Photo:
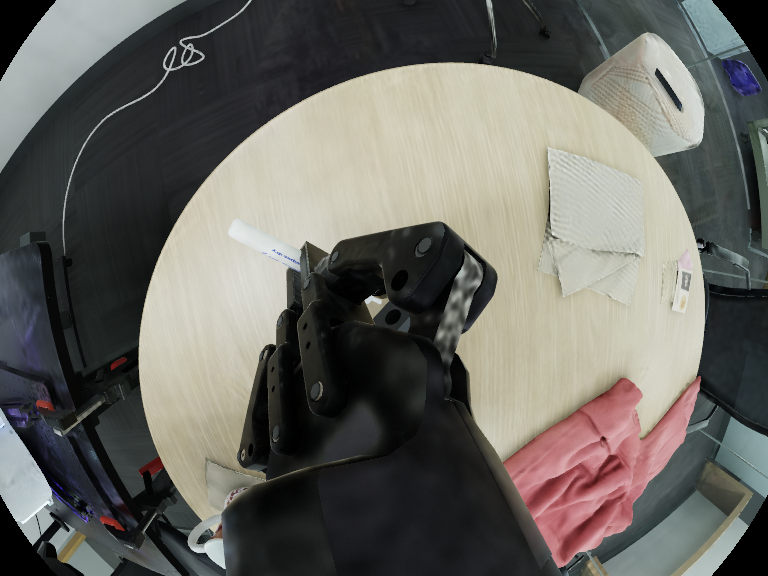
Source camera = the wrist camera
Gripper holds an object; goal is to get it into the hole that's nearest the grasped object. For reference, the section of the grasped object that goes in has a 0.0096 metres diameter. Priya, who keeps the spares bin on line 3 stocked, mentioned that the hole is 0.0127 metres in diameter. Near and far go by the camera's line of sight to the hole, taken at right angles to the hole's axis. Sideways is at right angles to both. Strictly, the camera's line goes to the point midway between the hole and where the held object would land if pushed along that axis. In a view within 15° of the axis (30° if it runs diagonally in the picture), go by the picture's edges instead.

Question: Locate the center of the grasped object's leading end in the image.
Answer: (381, 302)
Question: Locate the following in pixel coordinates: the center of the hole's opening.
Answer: (392, 316)
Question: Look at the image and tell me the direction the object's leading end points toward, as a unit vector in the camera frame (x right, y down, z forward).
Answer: [0.72, 0.39, 0.58]
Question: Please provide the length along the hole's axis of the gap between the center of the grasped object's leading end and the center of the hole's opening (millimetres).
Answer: 20.2 mm
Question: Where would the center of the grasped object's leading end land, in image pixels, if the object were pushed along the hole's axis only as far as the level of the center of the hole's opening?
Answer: (396, 318)
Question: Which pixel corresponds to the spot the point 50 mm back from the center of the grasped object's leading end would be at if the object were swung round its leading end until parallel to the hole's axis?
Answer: (333, 251)
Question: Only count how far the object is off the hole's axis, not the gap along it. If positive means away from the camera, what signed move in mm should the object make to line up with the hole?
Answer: +3.7 mm
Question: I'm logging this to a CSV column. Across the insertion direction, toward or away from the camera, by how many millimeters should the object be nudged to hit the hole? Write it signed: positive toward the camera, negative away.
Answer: -3.7
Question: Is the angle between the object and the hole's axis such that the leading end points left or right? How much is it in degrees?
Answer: Right, 16 deg
